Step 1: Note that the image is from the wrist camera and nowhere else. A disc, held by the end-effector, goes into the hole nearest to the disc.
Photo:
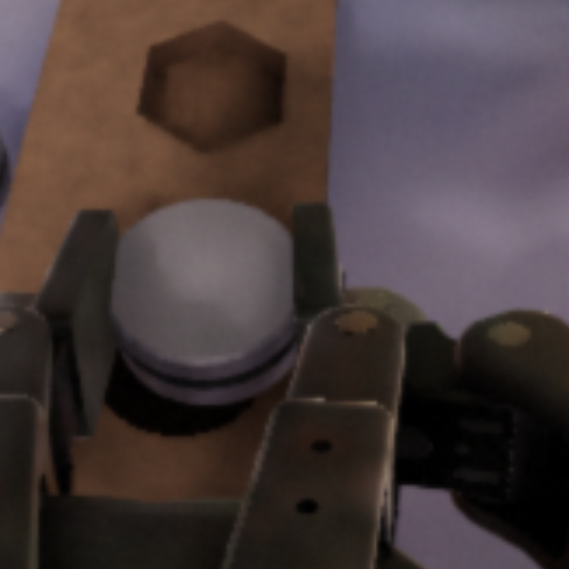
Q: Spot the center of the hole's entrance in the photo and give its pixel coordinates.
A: [178, 343]

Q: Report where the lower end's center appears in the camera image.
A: [211, 325]

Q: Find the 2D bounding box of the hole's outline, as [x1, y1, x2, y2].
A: [83, 257, 275, 436]

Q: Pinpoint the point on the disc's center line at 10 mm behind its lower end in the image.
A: [206, 294]

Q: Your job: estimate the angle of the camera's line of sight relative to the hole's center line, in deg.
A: 21

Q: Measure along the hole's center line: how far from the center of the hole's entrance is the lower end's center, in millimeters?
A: 3.8 mm

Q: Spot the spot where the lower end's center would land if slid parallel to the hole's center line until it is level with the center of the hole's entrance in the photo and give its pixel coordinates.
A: [213, 332]

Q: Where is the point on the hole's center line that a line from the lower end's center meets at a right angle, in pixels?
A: [176, 336]

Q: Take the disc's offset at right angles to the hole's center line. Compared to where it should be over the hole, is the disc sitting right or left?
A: right

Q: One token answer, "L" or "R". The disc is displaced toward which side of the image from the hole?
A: R

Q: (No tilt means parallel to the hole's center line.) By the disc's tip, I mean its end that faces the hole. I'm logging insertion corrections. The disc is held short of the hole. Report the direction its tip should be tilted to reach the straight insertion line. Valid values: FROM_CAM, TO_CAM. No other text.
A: FROM_CAM

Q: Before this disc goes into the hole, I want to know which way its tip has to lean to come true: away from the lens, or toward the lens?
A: Away from the lens
